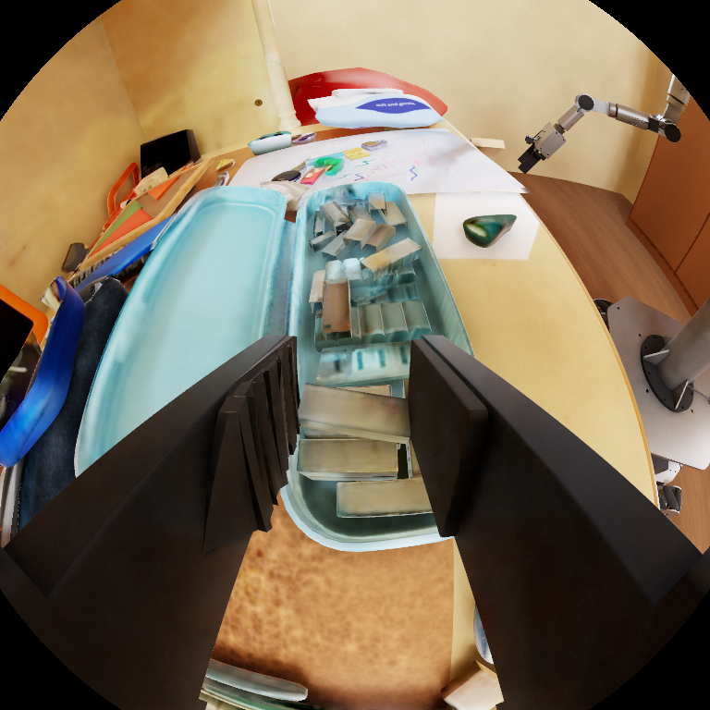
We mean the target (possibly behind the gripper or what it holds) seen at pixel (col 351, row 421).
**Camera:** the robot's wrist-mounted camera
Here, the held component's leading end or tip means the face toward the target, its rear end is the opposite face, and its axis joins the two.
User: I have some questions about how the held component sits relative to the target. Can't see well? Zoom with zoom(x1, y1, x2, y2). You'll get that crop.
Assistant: zoom(270, 310, 480, 520)
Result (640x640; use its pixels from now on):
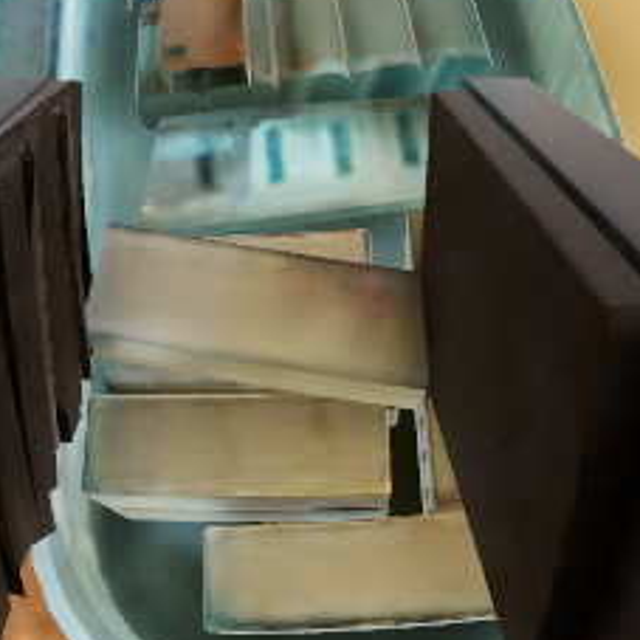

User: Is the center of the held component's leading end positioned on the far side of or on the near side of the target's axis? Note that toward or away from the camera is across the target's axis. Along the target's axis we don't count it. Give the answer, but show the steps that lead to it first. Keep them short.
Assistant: Leading end at (260, 329), target at (249, 340)
Gap along the axis ≈ 8.0 mm
Pushed straight on, it lands at (269, 353)
Its miss has a component of 19.6 px to the near side
Scale that way ≈ 8.5 px/mm
Offset = 19.6 / 8.5 = 2.3 mm
So: near side

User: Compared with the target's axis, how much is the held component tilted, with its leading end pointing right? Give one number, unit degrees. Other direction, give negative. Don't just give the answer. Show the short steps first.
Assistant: Leading end at (260, 329)
10 mm back along its center line: (261, 288)
If it were straight, that would be at (247, 291)
The difference has a component of 13.3 px right
At about 10.98 px/mm, that's 13.3 / 10.98 = 1.2 mm
Its rear end leans asin(1.2 / 10) = 7° that way, so its leading end points left
So: -7

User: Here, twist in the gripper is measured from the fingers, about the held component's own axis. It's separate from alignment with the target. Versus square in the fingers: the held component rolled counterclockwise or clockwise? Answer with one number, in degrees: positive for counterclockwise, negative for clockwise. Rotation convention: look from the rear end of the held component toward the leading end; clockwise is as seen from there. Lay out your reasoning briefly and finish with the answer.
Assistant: Across its leading end, its midline runs from (103, 301) to (421, 353)
Square in the fingers, that would run from (99, 326) to (422, 327)
So it's rolled about 10° clockwise
So: -10

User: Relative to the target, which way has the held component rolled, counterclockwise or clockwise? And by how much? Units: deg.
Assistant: clockwise, 9°

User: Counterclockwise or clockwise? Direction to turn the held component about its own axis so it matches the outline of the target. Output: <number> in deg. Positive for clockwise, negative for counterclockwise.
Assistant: -9

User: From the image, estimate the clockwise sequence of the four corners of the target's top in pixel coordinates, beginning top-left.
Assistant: (108, 294), (398, 285), (403, 385), (100, 391)

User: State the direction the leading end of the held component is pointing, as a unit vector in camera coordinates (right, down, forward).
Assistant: [0.00, 0.56, 0.83]
